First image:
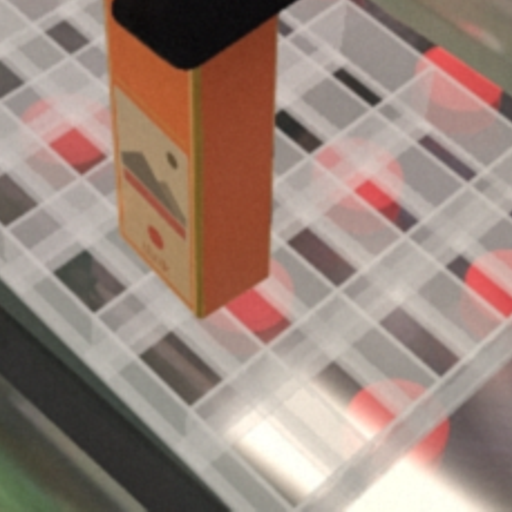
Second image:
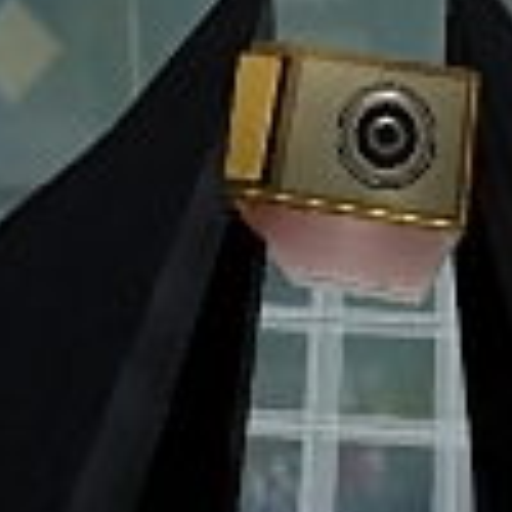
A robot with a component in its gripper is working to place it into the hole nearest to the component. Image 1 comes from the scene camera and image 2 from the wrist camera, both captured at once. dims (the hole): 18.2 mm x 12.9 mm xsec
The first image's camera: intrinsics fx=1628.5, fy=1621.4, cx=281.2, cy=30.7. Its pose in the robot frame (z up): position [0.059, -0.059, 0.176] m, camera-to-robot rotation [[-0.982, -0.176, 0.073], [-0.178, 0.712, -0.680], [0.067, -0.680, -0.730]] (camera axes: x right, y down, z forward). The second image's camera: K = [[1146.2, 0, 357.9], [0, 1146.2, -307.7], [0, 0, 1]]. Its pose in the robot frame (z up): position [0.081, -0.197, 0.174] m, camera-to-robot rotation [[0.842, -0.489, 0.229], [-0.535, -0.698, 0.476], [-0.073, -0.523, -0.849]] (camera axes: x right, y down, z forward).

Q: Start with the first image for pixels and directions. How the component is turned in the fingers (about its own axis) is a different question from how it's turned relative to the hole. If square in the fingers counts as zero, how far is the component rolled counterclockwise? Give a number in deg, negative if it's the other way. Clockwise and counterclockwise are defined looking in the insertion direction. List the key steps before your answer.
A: Across its leading end, its midline runs from (157,278) to (229,234)
Square in the fingers, that would run from (161,282) to (225,231)
So it's rolled about 8° clockwise
So: -8
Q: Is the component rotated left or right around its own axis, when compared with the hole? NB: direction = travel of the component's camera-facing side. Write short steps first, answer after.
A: Across its leading end, its midline runs from (157,278) to (229,234)
Matched to the hole, that would run from (160,281) to (226,231)
So it's rolled about 6° left
So: left
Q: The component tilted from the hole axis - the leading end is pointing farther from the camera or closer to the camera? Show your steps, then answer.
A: Leading end at (193,256)
30 mm back along its center line: (190,92)
If it were straight, that would be at (201,102)
The difference has a component of 9.8 px farther from the camera
At about 6.73 px/mm, that's 9.8 / 6.73 = 1.5 mm
Its tail end leans asin(1.5 / 30) = 3° that way, so its leading end points closer to the camera
So: closer
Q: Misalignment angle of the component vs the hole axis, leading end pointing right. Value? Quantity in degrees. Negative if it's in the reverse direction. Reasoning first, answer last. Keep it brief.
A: Leading end at (193,256)
30 mm back along its center line: (190,92)
If it were straight, that would be at (201,102)
The difference has a component of 11.0 px left
At about 8.9 px/mm, that's 11.0 / 8.9 = 1.2 mm
Its tail end leans asin(1.2 / 30) = 2° that way, so its leading end points right
So: 2
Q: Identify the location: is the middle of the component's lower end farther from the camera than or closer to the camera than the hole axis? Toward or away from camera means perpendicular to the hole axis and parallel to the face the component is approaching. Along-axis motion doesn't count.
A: closer
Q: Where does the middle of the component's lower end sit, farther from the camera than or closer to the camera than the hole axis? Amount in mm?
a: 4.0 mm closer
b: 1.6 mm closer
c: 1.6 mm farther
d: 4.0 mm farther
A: b
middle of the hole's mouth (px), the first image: (180,331)
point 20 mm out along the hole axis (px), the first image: (183,245)
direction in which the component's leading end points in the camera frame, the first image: [-0.03, 0.72, 0.70]
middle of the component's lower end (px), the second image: (362,247)
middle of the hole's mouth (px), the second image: (385,264)
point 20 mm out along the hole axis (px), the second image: (377,249)
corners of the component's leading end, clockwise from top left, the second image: (304,192), (432,212), (422,306), (289,284)
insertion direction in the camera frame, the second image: [0.07, 0.52, 0.85]
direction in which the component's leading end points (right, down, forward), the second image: [0.01, 0.52, 0.86]
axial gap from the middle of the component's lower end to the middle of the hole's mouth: 20.1 mm
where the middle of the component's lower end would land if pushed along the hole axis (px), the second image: (371,263)
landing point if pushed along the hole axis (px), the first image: (189,342)
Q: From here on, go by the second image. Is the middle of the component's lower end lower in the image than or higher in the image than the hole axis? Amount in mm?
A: higher, 0.2 mm
